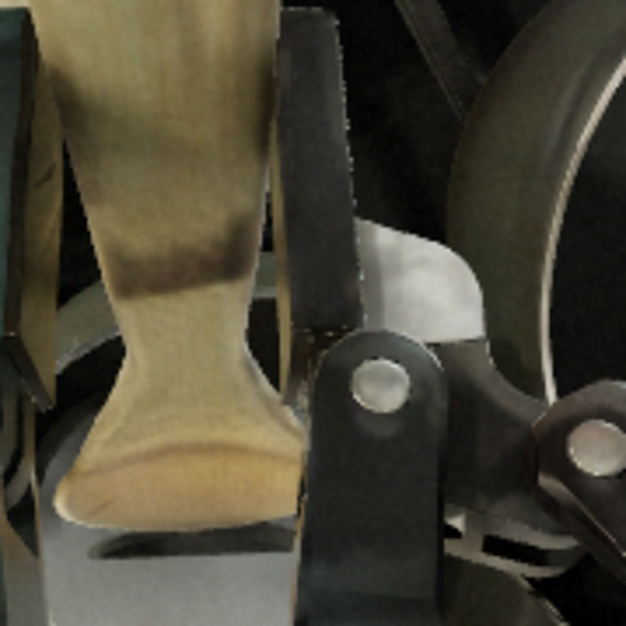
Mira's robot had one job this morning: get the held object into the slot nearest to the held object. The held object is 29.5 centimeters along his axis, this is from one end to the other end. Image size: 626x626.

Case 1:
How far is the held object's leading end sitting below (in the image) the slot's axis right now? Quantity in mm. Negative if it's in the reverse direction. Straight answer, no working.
-1.7

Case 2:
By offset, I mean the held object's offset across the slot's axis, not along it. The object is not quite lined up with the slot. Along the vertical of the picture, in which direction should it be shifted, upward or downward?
Downward

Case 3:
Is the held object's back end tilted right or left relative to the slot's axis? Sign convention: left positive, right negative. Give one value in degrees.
11.0

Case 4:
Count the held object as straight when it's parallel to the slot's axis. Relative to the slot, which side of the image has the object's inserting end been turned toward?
Right

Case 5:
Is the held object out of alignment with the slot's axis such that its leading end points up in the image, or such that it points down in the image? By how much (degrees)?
Down, 0.6°
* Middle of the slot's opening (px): (207, 538)
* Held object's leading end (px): (200, 520)
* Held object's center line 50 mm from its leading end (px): (196, 469)
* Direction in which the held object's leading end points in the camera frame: [-0.04, 0.37, 0.93]

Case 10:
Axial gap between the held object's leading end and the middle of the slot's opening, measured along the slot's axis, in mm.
Can't tell exactly from this far: about 9 to 43 mm. A closer look would settle it.
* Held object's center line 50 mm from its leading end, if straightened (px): (239, 473)
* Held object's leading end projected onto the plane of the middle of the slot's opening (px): (192, 530)
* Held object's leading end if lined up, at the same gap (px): (215, 528)
